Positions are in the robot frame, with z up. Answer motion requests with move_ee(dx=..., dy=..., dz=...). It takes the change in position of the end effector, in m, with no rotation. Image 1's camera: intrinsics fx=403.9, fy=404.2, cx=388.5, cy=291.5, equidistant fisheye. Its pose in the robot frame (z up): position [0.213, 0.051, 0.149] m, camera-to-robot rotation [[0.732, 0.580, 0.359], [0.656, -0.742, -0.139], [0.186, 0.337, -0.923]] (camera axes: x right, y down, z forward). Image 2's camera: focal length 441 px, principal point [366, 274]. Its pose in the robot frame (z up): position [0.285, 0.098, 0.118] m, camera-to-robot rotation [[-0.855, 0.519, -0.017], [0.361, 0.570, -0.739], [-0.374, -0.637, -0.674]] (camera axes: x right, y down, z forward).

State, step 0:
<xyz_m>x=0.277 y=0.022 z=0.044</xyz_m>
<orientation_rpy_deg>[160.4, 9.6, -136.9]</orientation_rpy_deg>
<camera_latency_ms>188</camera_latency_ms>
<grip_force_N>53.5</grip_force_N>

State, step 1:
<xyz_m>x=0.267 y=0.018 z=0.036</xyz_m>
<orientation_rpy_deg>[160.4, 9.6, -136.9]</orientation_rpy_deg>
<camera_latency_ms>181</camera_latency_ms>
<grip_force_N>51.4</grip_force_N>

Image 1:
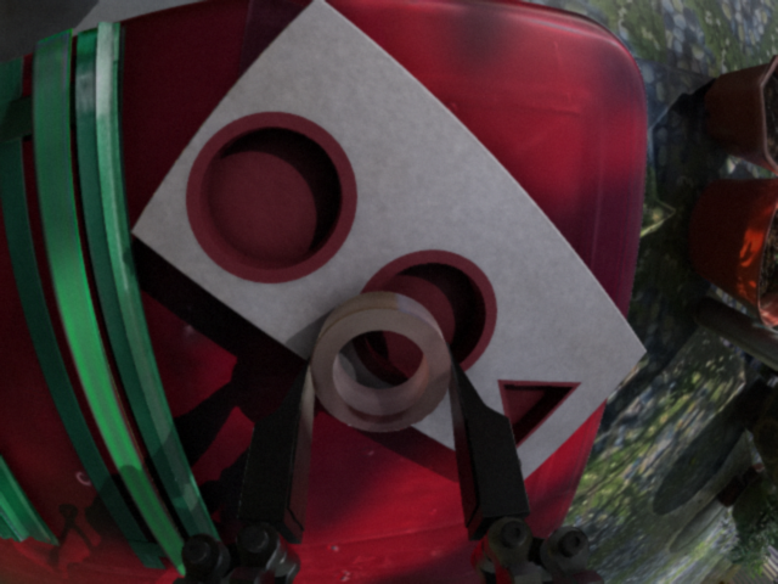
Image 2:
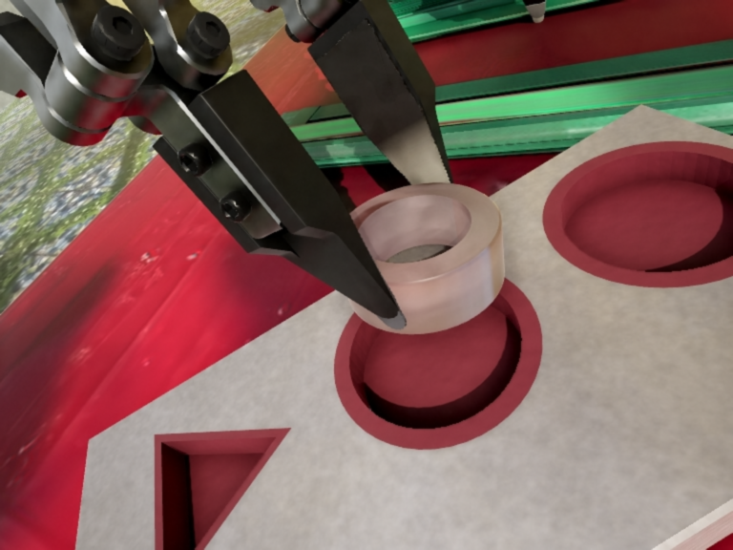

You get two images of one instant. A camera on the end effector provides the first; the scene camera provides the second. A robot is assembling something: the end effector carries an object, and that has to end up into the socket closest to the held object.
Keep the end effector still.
move_ee(dx=0.000, dy=0.000, dz=0.000)
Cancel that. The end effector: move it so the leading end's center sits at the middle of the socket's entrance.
move_ee(dx=0.008, dy=0.016, dz=-0.005)
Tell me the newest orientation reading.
[160.4, 9.6, -136.9]
